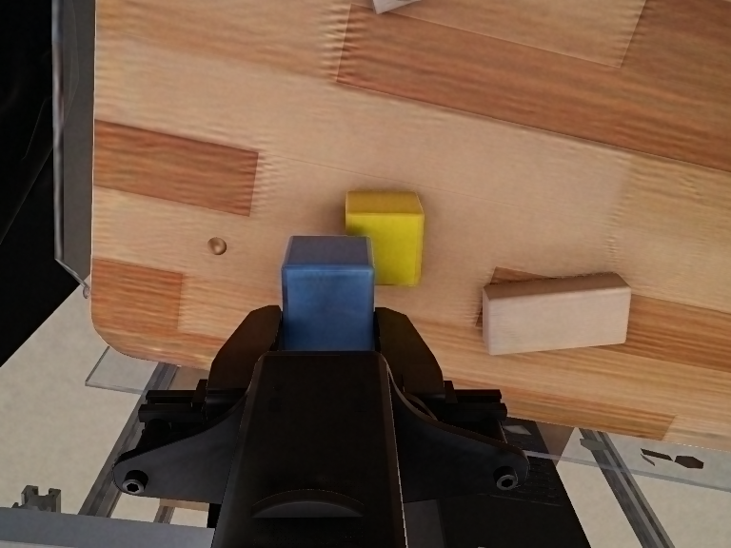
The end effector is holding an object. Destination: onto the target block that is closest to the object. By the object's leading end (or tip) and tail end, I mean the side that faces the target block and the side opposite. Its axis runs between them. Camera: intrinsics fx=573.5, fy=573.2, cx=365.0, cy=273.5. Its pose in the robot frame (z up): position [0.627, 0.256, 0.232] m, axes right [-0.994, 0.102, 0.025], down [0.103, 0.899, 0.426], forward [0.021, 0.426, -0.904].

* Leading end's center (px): (330, 309)
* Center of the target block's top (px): (384, 251)
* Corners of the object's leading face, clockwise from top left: (288, 233), (371, 234), (367, 376), (293, 376)
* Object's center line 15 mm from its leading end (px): (329, 330)
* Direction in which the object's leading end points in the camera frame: [-0.03, -0.42, 0.91]
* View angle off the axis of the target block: 23.2°
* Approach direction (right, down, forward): [-0.02, -0.43, 0.90]
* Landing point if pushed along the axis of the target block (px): (331, 295)
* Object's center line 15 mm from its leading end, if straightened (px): (329, 330)
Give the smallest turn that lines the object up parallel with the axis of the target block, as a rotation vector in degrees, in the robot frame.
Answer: [0, 1, 0]
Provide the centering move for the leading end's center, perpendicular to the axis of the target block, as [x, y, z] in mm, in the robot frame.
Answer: [-22.4, -16.3, 0.0]
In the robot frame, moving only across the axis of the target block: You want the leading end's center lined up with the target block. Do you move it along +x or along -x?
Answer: -x
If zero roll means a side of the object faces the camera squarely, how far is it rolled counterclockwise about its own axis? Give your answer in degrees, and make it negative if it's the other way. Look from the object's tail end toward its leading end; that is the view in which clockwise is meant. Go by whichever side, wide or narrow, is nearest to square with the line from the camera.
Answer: 2.6
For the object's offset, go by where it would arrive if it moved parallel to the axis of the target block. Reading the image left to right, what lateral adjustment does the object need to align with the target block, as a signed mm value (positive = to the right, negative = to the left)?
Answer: +21.0 mm
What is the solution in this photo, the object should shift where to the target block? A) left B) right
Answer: B
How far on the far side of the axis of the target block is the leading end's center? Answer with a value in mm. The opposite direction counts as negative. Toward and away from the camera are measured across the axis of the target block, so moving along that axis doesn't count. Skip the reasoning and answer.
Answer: 18.1
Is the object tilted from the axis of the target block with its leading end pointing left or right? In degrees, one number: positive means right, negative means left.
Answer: -0.5
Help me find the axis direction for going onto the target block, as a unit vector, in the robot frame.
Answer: [0.00, 0.00, -1.00]
